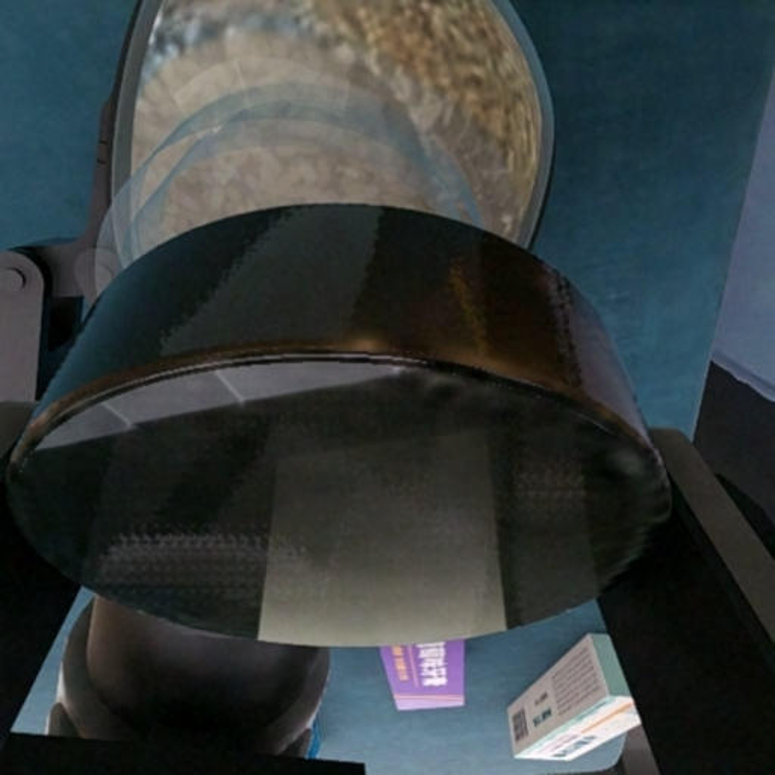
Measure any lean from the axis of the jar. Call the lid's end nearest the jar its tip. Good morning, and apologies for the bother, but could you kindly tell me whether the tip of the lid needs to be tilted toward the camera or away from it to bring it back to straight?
Away

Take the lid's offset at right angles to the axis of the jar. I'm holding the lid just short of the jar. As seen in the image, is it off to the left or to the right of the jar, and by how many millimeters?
To the right, 8.9 mm
